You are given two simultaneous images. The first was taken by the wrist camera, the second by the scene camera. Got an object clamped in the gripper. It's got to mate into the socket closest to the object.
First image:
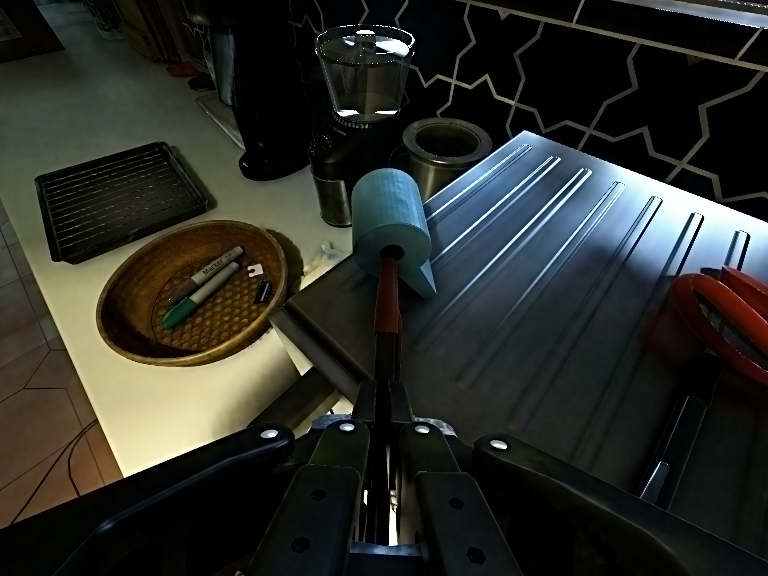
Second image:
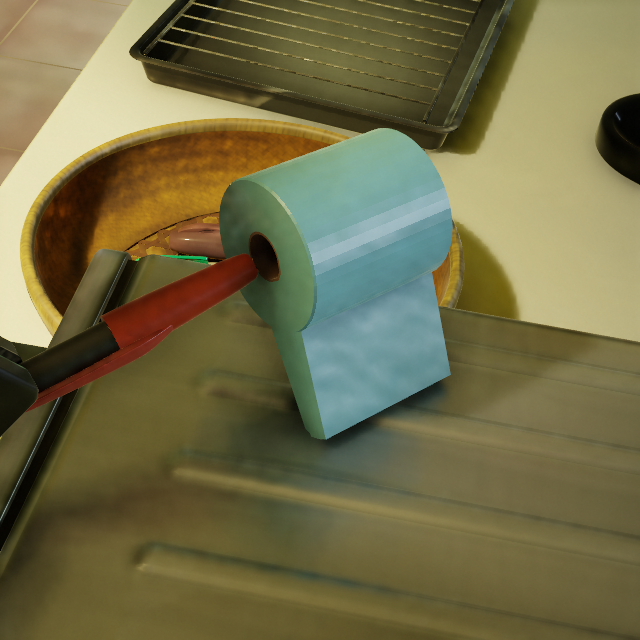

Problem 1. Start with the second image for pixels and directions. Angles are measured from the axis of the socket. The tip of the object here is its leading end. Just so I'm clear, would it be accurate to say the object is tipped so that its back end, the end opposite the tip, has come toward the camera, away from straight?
No
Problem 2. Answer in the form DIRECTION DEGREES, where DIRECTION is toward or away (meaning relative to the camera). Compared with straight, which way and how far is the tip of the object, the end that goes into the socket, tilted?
toward 15
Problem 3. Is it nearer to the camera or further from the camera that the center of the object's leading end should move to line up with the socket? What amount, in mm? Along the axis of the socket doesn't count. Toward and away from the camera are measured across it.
nearer, 3.0 mm
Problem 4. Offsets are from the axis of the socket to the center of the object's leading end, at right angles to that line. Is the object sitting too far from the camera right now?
Yes
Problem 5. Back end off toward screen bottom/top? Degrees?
Toward screen bottom, 5°
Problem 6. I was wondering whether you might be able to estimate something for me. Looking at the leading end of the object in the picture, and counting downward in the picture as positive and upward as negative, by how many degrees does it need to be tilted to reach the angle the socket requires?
+5°
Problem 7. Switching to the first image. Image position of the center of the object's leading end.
[389, 260]
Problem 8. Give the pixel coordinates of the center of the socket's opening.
[392, 253]
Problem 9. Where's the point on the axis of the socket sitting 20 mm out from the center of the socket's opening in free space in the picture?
[396, 286]
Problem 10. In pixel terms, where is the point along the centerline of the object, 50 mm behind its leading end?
[384, 364]
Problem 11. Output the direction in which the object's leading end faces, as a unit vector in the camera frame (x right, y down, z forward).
[0.05, -0.92, 0.38]
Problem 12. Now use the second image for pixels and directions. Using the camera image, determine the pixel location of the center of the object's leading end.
[251, 264]
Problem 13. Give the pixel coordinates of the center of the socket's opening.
[264, 257]
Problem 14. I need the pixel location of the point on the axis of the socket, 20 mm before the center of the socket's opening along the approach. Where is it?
[193, 286]
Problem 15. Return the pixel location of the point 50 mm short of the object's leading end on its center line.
[60, 363]
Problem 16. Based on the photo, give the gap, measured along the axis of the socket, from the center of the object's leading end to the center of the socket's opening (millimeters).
2.3 mm
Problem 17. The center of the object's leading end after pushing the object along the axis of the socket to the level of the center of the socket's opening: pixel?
[259, 261]
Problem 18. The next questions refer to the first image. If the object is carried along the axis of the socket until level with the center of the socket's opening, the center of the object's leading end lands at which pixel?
[388, 256]
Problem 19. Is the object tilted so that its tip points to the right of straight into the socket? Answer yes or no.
yes
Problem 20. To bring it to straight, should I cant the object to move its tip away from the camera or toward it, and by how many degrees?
Tip away from the camera, 13°
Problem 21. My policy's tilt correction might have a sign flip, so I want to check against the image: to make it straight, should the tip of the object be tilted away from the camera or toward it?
The tip should be tilted away from the camera.
